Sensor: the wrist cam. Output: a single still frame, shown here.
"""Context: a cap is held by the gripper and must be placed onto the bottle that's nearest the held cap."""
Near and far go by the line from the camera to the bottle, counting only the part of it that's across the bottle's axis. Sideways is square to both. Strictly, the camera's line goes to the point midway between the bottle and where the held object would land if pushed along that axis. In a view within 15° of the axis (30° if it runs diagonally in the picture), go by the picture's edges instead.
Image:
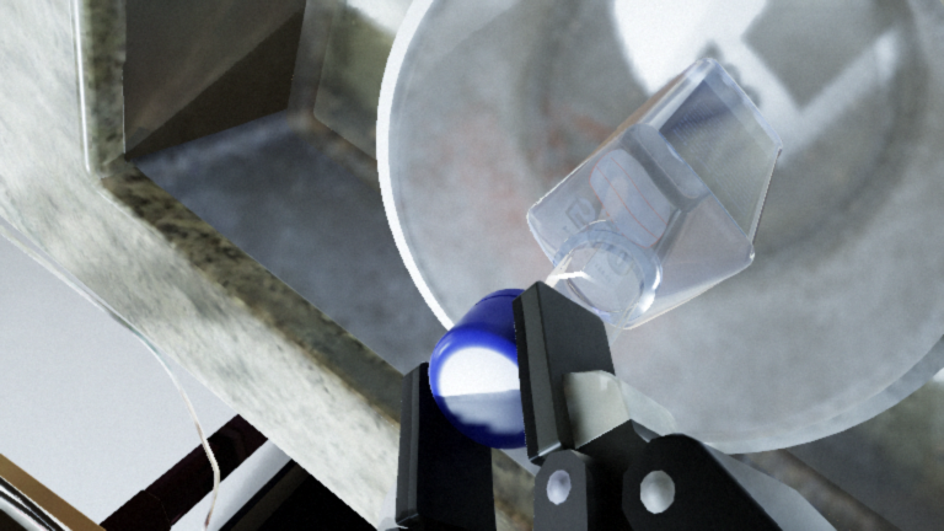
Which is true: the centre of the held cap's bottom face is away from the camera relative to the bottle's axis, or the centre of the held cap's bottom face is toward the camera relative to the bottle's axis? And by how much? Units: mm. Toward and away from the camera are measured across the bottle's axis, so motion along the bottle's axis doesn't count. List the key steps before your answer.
Leading end at (522, 348), bottle at (579, 312)
Gap along the axis ≈ 25.2 mm
Pushed straight on, it lands at (559, 297)
Its miss has a component of 1.0 px toward the camera
Scale that way ≈ 2.84 px/mm
Offset = 1.0 / 2.84 = 0.4 mm
Final answer: toward, 0.4 mm

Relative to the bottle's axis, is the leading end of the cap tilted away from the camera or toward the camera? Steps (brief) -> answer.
Leading end at (522, 348)
20 mm back along its center line: (489, 389)
If it were straight, that would be at (484, 399)
The difference has a component of 9.9 px toward the camera
At about 3.0 px/mm, that's 9.9 / 3.0 = 3.3 mm
Its tail end leans asin(3.3 / 20) = 9° that way, so its leading end points away from the camera
Final answer: away

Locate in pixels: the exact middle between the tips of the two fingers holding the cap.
(500, 345)

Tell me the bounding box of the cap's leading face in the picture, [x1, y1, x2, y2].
[465, 288, 585, 404]

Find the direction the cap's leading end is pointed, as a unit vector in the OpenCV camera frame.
[0.43, -0.33, 0.84]

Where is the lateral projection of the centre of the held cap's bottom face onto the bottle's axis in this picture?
(543, 365)
